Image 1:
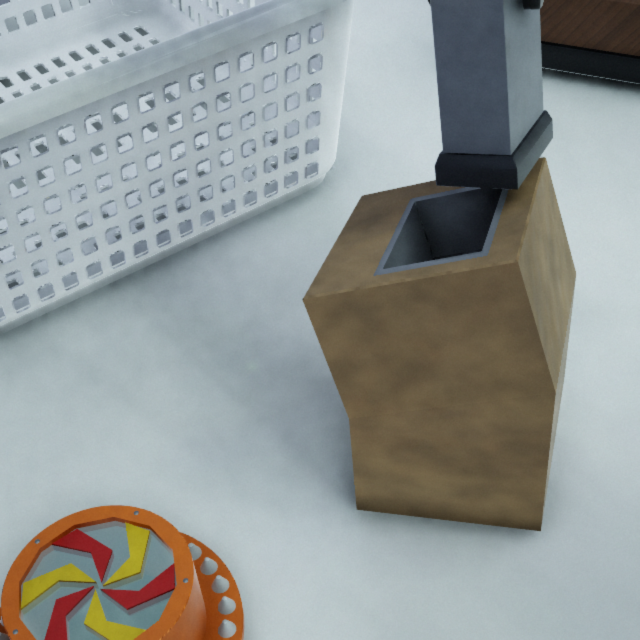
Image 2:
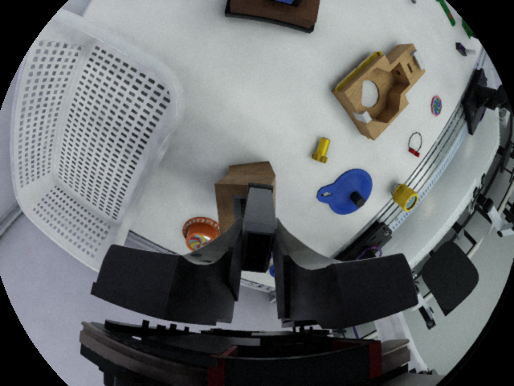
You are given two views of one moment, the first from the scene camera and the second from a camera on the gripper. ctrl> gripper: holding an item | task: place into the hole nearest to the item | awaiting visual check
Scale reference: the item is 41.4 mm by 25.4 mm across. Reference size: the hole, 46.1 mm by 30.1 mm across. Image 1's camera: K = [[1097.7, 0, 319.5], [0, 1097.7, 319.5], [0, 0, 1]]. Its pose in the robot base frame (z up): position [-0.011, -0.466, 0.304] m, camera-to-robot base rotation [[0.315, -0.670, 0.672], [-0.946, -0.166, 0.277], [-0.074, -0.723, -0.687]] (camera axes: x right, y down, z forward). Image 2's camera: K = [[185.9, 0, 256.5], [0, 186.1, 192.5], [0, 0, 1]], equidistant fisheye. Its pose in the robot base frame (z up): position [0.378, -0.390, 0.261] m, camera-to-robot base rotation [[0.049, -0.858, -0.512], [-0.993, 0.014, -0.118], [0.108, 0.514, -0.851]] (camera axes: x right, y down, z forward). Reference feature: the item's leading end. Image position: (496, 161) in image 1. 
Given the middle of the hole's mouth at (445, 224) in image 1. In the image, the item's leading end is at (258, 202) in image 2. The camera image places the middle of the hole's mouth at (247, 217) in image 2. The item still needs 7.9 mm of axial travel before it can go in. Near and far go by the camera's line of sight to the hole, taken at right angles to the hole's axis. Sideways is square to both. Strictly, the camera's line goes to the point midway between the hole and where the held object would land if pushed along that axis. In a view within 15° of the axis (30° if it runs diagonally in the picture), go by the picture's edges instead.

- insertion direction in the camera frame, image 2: [0.22, -0.33, 0.92]
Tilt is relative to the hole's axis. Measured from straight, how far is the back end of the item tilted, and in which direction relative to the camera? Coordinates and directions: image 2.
6°, toward the camera
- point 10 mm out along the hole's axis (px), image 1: (436, 195)
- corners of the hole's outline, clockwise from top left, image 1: (414, 201), (504, 183), (481, 251), (382, 269)
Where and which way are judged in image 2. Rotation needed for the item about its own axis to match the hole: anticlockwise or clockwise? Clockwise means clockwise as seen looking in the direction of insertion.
anticlockwise
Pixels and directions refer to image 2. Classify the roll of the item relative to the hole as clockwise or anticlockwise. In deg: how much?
clockwise, 8 degrees
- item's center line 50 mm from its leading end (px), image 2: (257, 225)
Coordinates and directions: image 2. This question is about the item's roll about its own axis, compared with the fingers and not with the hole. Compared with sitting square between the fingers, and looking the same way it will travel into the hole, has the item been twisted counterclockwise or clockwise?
clockwise
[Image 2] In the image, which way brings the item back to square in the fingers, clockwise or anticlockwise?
anticlockwise
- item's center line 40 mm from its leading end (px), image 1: (488, 34)
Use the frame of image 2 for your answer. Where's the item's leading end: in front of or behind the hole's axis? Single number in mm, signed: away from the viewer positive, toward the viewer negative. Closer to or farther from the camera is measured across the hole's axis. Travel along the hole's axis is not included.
-27.1
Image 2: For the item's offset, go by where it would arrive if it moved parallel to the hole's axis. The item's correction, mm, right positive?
-1.6 mm
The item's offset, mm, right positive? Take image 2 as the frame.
1.6 mm
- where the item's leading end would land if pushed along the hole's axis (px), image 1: (502, 184)
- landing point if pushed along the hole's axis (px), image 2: (259, 199)
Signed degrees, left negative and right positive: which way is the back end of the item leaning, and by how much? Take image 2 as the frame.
+10°
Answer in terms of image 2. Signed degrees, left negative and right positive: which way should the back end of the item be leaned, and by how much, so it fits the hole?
-10°
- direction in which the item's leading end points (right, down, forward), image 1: [0.13, 0.86, 0.49]
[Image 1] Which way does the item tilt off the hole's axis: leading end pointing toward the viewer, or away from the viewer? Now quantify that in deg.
away, 2 degrees
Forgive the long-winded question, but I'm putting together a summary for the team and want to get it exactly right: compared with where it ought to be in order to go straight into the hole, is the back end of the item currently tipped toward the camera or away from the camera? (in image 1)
Toward
